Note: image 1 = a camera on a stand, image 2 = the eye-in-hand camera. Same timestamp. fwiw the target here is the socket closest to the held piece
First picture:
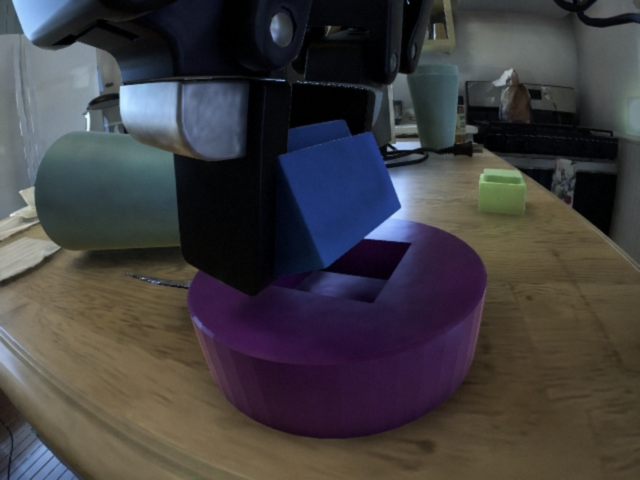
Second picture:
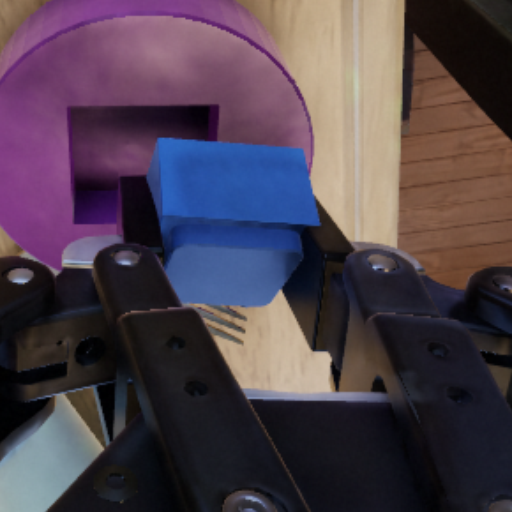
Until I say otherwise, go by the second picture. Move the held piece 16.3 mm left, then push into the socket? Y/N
No. Swing the held piece's tail end 3 degrees right and 19 degrees towards the camera, pivoting on its leading end. Roll it 8 degrees counterclockwise, as seen from its tail end. Then make that move, and push it straight in.
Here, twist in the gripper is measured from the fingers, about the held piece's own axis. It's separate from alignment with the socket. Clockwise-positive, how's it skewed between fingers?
+5°
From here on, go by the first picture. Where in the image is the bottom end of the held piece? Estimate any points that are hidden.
(313, 246)
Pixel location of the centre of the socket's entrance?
(334, 260)
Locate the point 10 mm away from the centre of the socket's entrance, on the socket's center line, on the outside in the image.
(331, 227)
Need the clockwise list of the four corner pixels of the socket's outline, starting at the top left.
(244, 279), (310, 233), (411, 242), (374, 303)
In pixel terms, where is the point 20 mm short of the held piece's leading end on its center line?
(278, 164)
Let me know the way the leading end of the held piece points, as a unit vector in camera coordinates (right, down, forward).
[0.39, 0.91, 0.17]
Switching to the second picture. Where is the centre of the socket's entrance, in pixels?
(142, 167)
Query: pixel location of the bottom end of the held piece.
(213, 183)
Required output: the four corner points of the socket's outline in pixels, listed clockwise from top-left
(66, 106), (219, 103), (211, 223), (73, 224)
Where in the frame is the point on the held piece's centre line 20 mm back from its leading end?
(223, 261)
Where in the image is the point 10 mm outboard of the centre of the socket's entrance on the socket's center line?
(144, 192)
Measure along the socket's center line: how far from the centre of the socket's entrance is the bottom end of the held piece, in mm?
11.1 mm
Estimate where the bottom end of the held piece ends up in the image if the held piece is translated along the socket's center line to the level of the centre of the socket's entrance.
(207, 155)
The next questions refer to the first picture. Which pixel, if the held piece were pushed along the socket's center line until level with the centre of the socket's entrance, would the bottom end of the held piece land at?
(318, 289)
